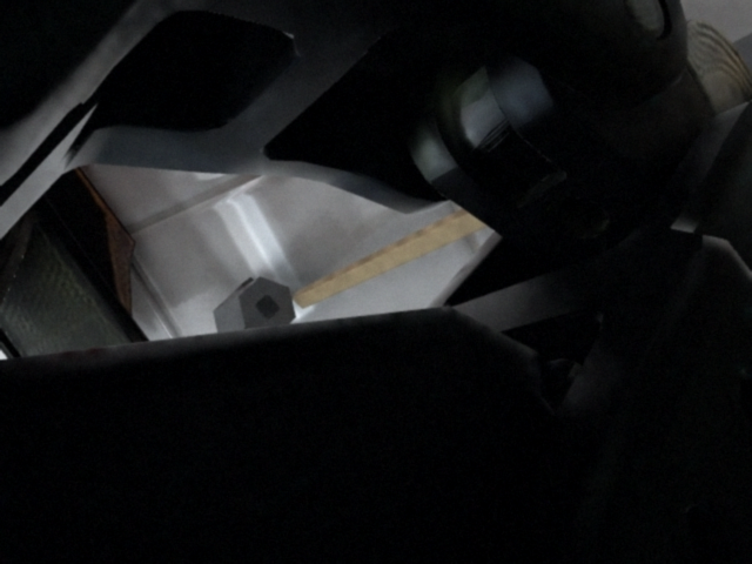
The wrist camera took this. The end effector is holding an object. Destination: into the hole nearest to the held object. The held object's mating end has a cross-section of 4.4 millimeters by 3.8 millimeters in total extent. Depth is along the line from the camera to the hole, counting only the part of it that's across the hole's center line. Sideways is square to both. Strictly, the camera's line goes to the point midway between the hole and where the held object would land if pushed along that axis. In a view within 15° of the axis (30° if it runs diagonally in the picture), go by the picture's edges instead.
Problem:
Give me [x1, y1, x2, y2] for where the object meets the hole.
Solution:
[230, 230, 360, 360]
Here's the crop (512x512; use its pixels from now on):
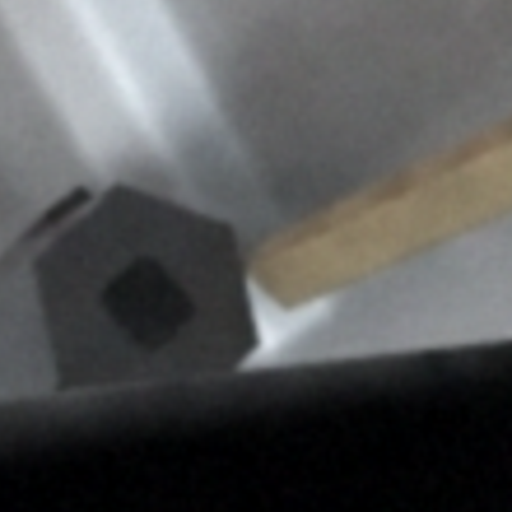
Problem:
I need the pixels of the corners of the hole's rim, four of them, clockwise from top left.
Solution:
(95, 296), (146, 249), (200, 311), (150, 358)
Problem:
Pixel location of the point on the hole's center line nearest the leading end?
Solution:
(156, 299)
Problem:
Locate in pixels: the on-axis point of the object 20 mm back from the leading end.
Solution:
(434, 201)
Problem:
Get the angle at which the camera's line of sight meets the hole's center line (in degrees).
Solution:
21 degrees
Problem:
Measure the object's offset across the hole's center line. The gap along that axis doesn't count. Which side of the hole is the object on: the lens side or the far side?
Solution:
the far side
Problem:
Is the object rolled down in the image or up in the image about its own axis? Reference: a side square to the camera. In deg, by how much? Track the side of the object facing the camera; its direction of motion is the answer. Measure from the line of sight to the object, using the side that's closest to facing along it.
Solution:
Down, 25 degrees
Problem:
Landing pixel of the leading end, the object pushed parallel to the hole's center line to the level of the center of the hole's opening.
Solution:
(270, 278)
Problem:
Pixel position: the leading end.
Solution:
(280, 273)
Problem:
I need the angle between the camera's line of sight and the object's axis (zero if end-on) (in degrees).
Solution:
32 degrees
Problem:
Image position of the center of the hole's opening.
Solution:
(148, 303)
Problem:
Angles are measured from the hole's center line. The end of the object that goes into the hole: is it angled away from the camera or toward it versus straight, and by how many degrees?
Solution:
Toward the camera, 9°
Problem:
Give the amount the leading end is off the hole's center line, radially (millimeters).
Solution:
9.1 mm
